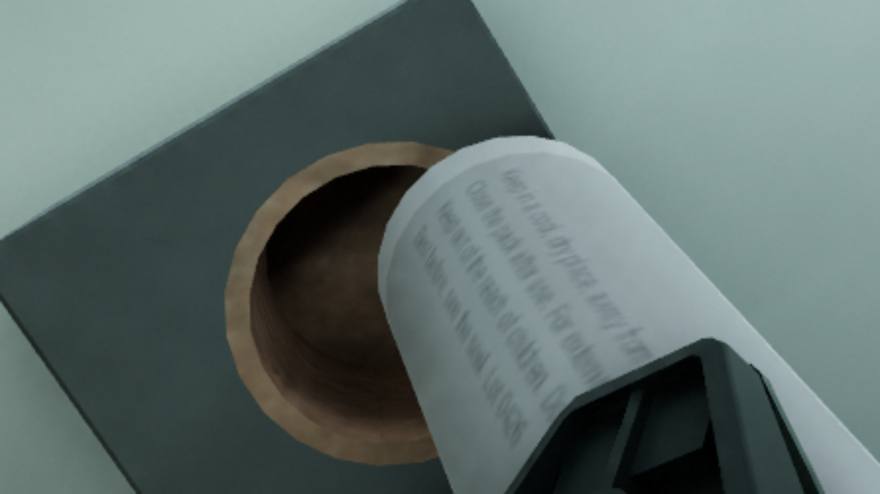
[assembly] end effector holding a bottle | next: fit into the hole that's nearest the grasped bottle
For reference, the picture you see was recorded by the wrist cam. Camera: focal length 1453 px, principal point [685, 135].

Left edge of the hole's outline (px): [248, 311]

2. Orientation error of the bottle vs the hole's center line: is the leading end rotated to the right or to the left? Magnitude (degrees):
7° left

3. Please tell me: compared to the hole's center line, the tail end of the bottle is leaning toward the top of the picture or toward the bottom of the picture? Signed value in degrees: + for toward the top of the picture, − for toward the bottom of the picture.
-13
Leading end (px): [506, 254]
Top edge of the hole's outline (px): [393, 164]
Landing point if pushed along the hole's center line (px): [500, 246]

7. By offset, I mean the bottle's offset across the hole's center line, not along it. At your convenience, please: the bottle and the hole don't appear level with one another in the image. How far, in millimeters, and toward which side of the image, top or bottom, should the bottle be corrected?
Toward the bottom, 5.9 mm
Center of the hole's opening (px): [395, 304]

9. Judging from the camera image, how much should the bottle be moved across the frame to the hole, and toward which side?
11.2 mm toward the left
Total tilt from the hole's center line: 14°
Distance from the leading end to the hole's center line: 12.7 mm
